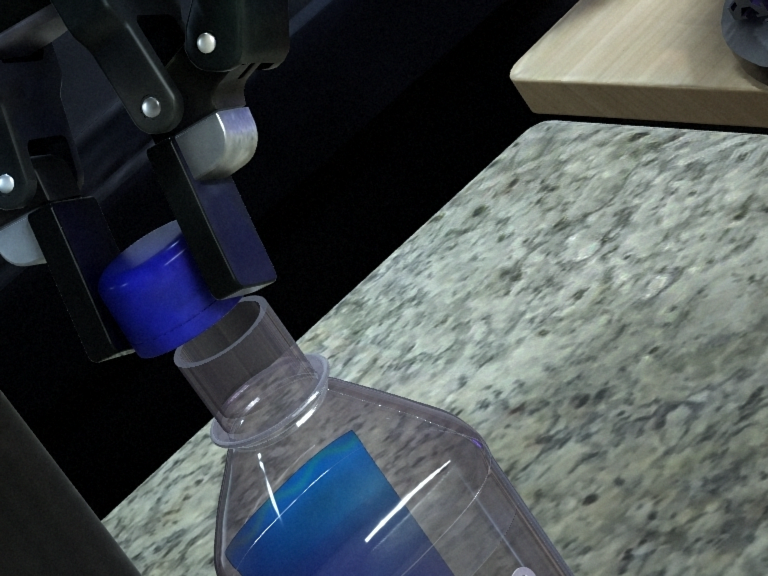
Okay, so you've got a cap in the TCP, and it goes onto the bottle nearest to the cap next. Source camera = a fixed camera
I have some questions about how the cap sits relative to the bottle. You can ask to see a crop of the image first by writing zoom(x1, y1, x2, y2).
zoom(100, 210, 300, 410)
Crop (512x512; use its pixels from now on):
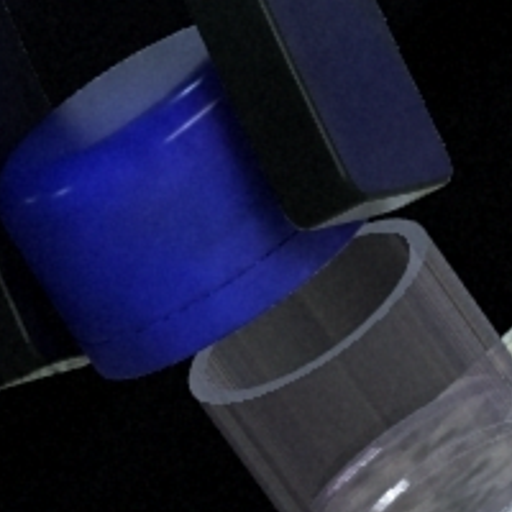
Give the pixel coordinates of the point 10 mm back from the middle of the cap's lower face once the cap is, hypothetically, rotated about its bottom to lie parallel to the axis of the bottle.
(177, 193)
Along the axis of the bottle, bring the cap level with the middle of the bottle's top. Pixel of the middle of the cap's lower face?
(276, 331)
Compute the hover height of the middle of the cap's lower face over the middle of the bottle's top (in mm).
6.0 mm
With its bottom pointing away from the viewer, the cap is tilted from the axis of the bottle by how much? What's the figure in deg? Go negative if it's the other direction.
-6.7
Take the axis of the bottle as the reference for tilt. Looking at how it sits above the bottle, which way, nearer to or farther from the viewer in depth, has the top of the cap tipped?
Away from the viewer
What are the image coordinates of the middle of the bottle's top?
(307, 310)
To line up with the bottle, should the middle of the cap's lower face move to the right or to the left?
right
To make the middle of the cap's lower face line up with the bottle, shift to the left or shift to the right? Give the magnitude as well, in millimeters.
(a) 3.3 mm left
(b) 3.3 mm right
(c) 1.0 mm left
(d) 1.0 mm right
b
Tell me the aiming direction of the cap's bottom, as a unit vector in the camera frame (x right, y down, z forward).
[0.53, 0.80, 0.27]
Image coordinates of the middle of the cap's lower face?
(239, 279)
